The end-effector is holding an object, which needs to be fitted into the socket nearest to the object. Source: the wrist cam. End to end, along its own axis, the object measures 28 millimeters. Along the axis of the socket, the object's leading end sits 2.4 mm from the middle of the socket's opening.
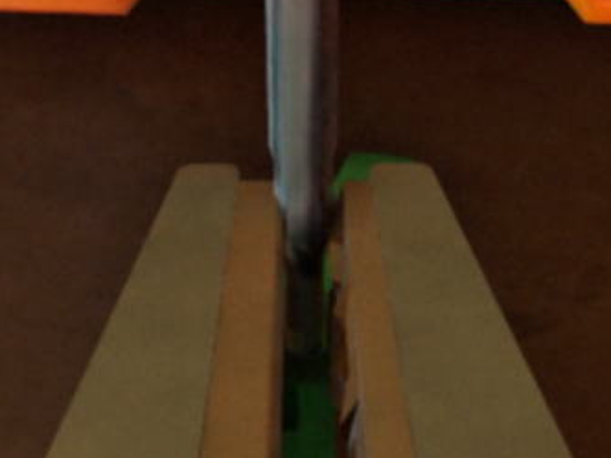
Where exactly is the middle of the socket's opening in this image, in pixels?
(276, 404)

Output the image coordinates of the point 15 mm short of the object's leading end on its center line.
(303, 160)

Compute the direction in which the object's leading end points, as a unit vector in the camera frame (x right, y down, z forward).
[0.02, 0.94, 0.33]

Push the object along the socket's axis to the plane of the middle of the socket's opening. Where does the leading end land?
(305, 376)

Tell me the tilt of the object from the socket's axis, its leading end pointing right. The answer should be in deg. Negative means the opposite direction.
-1

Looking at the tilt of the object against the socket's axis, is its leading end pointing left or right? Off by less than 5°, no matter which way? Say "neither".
neither

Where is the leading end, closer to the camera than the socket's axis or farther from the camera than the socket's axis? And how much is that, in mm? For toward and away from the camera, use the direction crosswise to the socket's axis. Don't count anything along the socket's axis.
2.9 mm farther

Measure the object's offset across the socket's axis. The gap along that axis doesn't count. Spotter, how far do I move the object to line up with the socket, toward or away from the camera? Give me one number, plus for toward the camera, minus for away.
+2.9 mm

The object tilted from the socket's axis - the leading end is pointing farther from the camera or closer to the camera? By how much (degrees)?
0°
